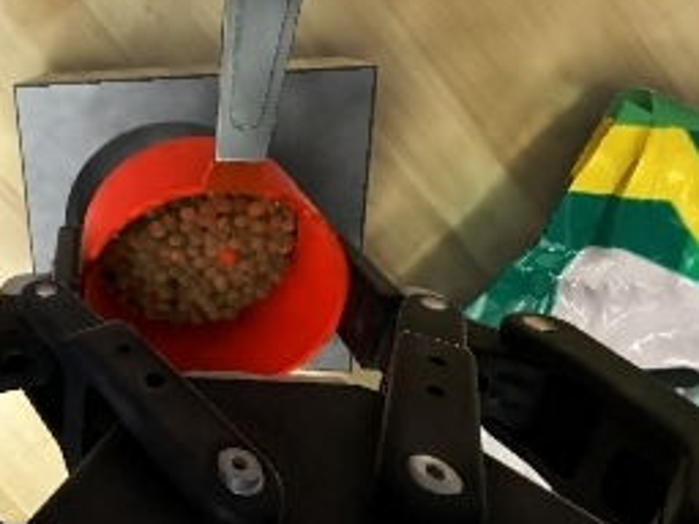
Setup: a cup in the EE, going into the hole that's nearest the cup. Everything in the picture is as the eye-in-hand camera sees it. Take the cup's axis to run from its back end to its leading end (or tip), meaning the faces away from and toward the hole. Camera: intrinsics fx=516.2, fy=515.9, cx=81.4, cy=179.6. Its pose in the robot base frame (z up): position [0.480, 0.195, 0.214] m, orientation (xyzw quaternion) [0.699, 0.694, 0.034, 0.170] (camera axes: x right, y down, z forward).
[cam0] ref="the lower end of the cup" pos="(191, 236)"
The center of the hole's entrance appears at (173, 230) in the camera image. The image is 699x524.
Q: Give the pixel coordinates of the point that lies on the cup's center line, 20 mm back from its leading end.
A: (202, 273)

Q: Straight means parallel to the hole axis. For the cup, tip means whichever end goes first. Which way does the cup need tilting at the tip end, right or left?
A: Right

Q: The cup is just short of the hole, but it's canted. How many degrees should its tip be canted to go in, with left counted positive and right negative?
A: -9°

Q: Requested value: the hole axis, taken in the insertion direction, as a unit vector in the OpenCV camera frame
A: [0.19, -0.28, 0.94]

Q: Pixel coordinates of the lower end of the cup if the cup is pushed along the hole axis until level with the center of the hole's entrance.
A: (191, 224)

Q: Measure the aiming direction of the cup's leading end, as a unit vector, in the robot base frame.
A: [-0.17, -0.16, -0.97]

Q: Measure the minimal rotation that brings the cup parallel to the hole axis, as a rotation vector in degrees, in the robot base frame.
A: [9, -10, 0]

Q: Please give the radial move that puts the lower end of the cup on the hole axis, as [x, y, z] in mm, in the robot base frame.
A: [2.6, -6.1, 0.0]

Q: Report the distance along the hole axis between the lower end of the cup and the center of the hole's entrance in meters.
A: Hard to tell from this far: probably 0.0000 to 0.0180 m. A closer look would help.

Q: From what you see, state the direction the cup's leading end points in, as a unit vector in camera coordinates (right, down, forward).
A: [0.02, -0.45, 0.90]

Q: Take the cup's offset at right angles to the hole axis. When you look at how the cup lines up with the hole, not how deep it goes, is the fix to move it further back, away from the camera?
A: Yes

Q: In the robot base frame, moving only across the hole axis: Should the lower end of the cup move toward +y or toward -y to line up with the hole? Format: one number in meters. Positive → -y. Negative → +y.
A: 0.0061

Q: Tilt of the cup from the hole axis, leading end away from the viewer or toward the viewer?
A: toward
